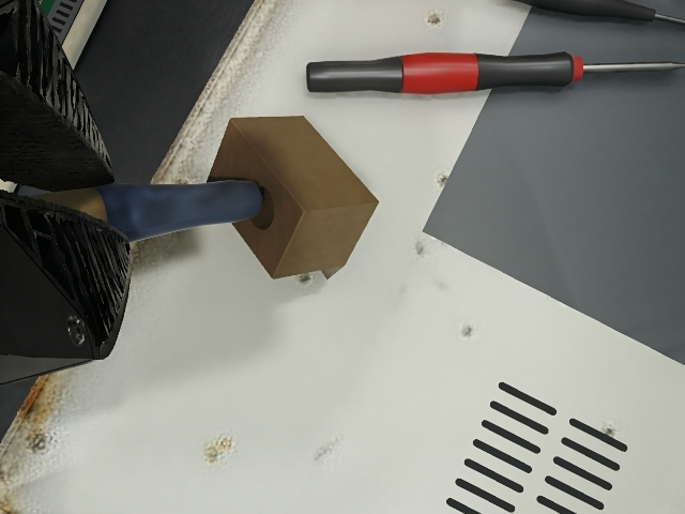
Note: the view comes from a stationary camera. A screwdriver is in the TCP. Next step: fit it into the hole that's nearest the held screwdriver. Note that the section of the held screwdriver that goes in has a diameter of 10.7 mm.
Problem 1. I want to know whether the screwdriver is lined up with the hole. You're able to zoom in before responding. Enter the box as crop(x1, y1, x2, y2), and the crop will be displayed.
crop(150, 120, 320, 290)
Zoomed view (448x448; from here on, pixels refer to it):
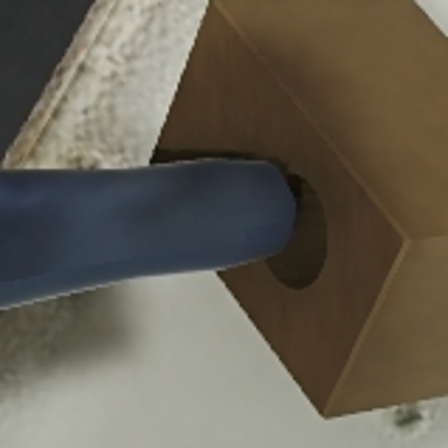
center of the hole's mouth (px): [291, 231]
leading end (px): [283, 206]
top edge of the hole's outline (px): [284, 172]
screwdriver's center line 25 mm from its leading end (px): [56, 232]
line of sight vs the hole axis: 54°
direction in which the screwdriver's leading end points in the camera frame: [0.76, -0.14, 0.63]
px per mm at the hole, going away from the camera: 5.9
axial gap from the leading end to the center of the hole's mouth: 2.0 mm
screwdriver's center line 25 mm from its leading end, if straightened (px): [61, 230]
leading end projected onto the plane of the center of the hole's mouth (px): [299, 204]
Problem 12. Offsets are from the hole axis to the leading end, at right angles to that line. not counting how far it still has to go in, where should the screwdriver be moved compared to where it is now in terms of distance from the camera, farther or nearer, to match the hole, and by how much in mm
farther, 1.8 mm
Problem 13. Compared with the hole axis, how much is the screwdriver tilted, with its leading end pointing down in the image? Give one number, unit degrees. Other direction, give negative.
0
